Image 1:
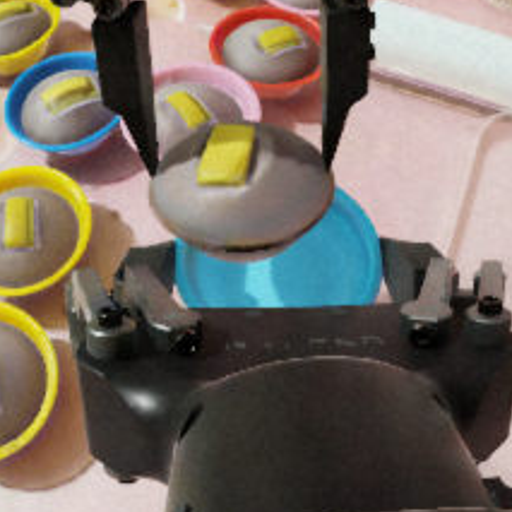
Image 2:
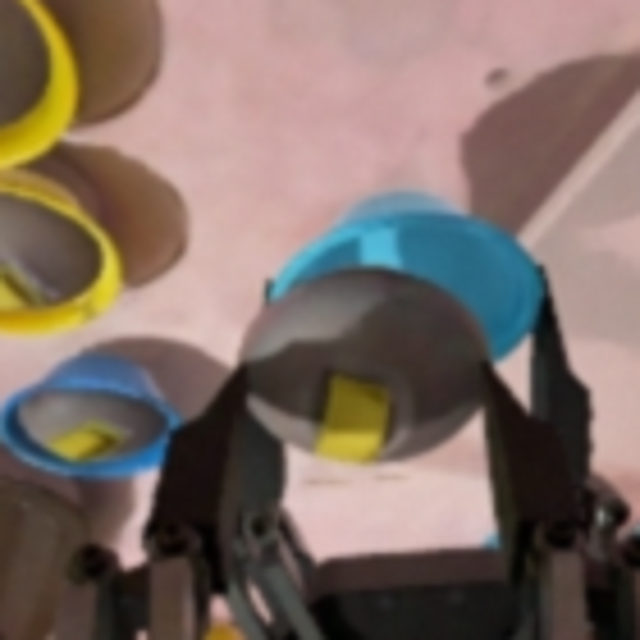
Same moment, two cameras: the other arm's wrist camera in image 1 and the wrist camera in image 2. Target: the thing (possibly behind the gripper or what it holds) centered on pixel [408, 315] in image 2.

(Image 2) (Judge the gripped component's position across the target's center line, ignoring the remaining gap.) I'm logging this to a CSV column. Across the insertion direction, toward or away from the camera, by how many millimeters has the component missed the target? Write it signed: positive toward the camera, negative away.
8
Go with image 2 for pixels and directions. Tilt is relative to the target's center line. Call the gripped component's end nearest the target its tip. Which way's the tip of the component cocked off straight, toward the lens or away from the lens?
Away
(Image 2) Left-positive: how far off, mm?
11 mm
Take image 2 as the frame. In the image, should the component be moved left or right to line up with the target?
Right
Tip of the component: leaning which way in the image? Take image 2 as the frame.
Right
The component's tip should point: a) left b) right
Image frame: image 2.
a
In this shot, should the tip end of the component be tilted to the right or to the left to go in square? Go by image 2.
It should be tilted to the left.
